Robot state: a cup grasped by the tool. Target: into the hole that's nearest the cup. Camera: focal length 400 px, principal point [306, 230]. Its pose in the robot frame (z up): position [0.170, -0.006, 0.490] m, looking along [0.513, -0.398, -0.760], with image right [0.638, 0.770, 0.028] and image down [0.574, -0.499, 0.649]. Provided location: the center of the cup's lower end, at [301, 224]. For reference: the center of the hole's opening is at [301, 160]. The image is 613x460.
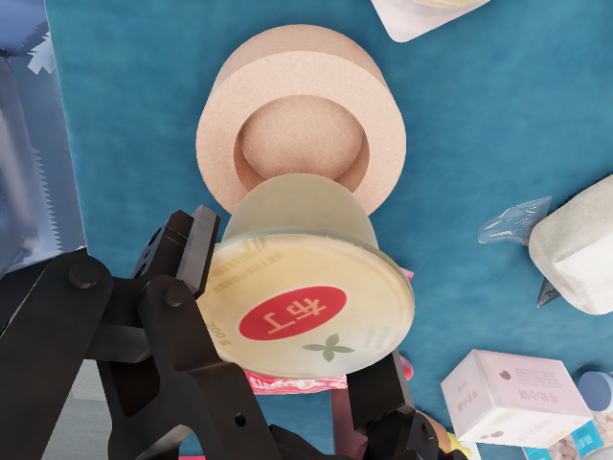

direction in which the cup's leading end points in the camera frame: [0.02, -0.65, 0.76]
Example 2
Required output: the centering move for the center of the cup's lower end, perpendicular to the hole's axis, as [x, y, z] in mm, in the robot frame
[-8.8, 8.6, 0.0]
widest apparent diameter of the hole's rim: 136 px
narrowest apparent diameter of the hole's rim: 119 px
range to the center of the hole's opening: 19.0 cm
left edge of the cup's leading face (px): [238, 224]
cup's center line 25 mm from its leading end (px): [299, 266]
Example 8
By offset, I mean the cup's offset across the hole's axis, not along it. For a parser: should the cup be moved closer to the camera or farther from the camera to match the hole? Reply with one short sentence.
It should be moved closer to the camera.
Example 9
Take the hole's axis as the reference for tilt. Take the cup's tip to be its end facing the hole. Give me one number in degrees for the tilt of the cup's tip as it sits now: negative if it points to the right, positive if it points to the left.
-3°
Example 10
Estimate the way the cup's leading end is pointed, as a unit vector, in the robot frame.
[0.03, 0.04, -1.00]
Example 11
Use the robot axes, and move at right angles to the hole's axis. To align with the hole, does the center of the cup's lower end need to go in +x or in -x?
-x
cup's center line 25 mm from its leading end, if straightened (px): [302, 266]
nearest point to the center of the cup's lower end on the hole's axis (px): [303, 201]
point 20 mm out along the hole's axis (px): [302, 184]
